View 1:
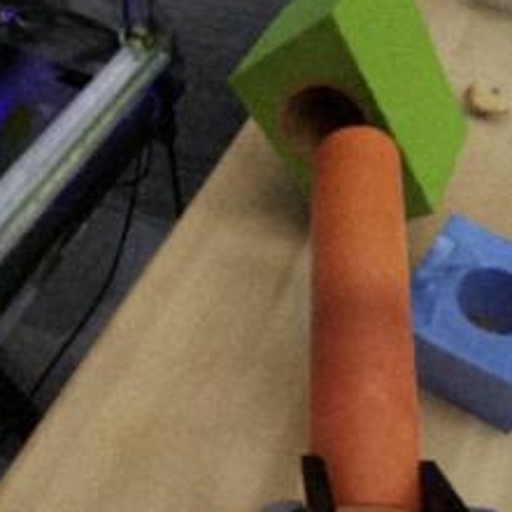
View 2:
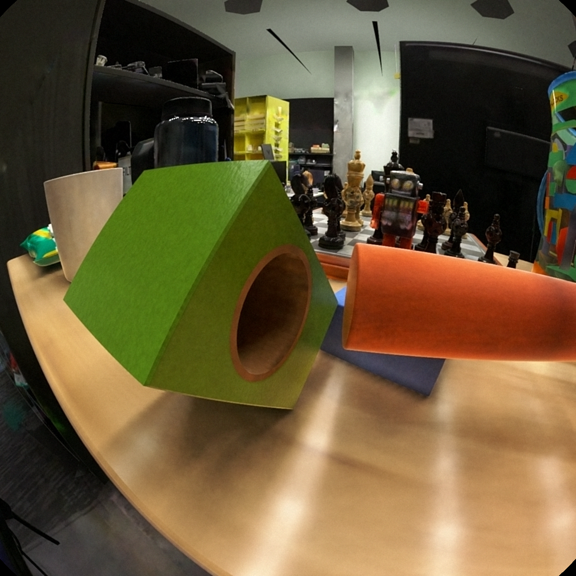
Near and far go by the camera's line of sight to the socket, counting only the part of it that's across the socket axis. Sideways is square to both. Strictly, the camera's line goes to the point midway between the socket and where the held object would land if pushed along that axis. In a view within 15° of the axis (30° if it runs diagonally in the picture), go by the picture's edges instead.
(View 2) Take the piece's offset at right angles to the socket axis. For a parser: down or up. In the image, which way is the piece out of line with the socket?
up
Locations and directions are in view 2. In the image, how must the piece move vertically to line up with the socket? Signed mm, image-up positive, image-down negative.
-13.1 mm
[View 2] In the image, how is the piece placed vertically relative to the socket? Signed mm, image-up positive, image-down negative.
+13.1 mm
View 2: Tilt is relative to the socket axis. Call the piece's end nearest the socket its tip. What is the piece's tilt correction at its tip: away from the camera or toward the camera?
The tip needs 20° away from the camera.
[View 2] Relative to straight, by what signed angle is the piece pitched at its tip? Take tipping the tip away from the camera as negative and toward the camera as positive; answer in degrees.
+20°
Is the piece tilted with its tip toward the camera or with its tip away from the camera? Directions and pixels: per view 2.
It's tilted 20° with its tip toward the camera.
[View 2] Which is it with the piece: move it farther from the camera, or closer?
Move it closer to the camera, 14.6 mm.
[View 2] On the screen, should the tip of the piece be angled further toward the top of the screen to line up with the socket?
Yes
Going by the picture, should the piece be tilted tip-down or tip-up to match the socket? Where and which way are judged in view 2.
tip-up
